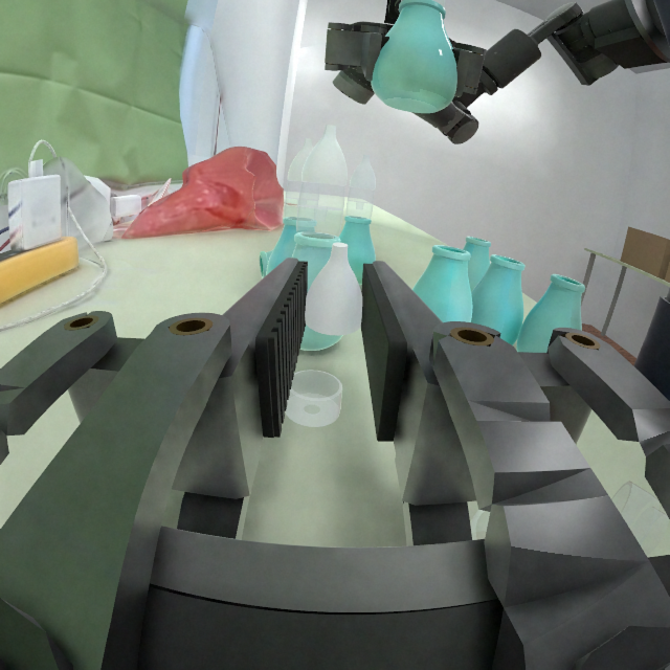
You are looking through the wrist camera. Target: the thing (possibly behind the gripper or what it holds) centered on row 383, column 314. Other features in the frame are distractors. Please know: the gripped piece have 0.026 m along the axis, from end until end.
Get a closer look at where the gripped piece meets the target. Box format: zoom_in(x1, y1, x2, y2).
zoom_in(220, 250, 440, 470)
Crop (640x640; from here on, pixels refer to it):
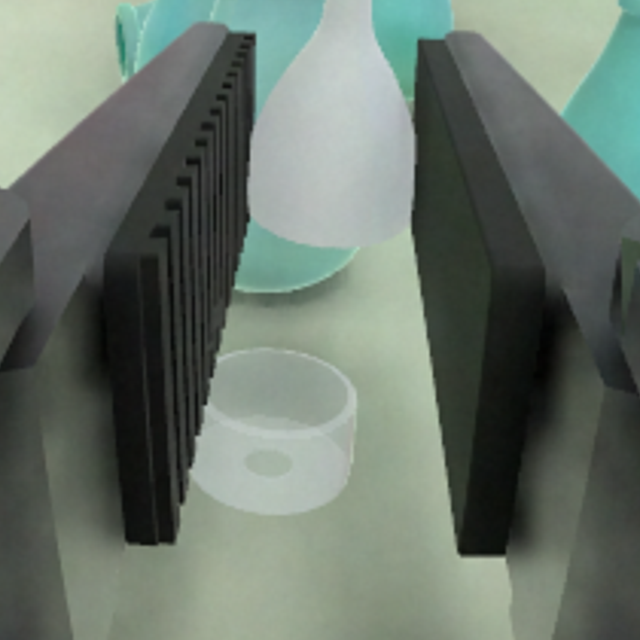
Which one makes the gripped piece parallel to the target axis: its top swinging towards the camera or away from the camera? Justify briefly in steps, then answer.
If it were straight, the gripped piece would be seen about 68° from end-on
It's seen about 60° from end-on
Its top leans 68 - 60 = 8° towards the camera, so its bottom points away from the camera
So: away
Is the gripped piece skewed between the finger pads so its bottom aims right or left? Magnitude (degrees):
left, 3 degrees
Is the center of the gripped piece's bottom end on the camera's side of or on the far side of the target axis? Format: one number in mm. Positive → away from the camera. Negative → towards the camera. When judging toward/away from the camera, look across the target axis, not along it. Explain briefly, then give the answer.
Bottom at (328, 202), target at (275, 388)
Gap along the axis ≈ 20.8 mm
Pushed straight on, it lands at (309, 358)
Its miss has a component of 33.2 px away from the camera
Scale that way ≈ 4.42 px/mm
Offset = 33.2 / 4.42 = 7.5 mm
So: 7.5
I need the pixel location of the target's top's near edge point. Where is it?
(269, 436)
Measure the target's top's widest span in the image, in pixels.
165 px
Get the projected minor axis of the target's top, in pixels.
89 px
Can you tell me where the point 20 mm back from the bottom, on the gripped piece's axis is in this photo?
(345, 38)
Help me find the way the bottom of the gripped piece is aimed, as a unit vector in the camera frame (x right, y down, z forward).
[-0.09, 0.84, 0.53]
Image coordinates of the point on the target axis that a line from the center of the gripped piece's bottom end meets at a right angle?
(293, 225)
